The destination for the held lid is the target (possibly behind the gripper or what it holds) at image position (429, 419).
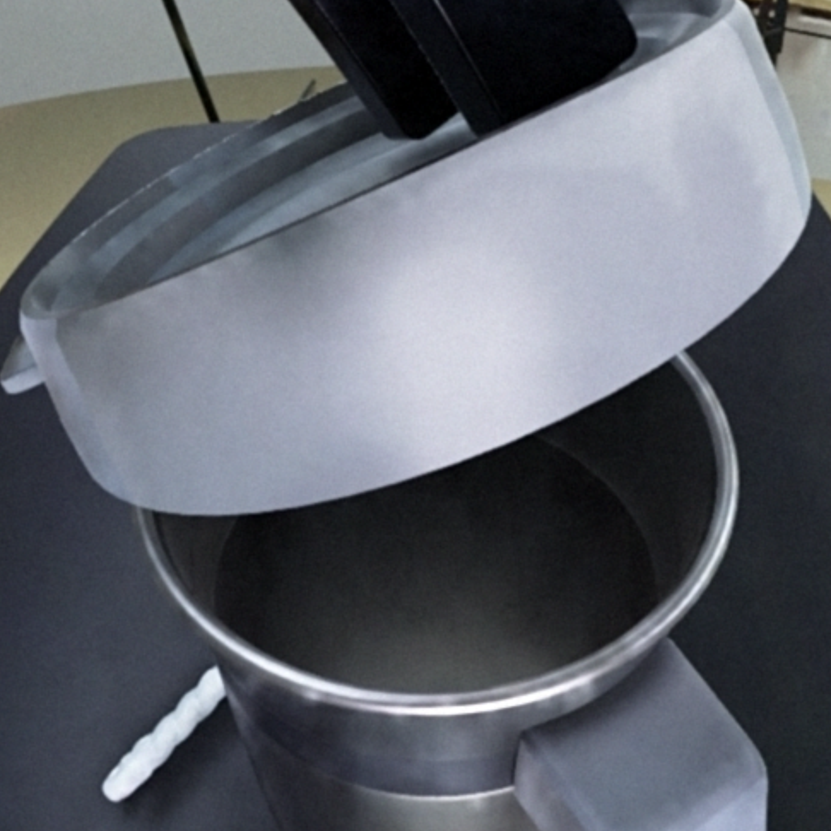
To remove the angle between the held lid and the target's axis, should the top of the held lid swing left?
No

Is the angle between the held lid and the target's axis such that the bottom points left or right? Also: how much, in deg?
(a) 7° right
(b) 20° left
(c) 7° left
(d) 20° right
d

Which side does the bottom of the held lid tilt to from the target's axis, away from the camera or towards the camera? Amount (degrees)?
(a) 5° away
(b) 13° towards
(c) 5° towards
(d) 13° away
b

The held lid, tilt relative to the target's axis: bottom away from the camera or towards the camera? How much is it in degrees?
13° towards

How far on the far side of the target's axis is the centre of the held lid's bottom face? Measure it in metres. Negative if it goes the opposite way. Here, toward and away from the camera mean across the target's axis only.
+0.008

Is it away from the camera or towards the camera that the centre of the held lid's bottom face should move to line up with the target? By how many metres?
0.008 m towards

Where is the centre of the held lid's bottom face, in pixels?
(418, 256)

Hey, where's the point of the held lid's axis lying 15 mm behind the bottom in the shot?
(368, 147)

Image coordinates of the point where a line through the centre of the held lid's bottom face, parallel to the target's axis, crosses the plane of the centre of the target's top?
(423, 381)

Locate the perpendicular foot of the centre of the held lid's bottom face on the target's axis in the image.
(425, 292)
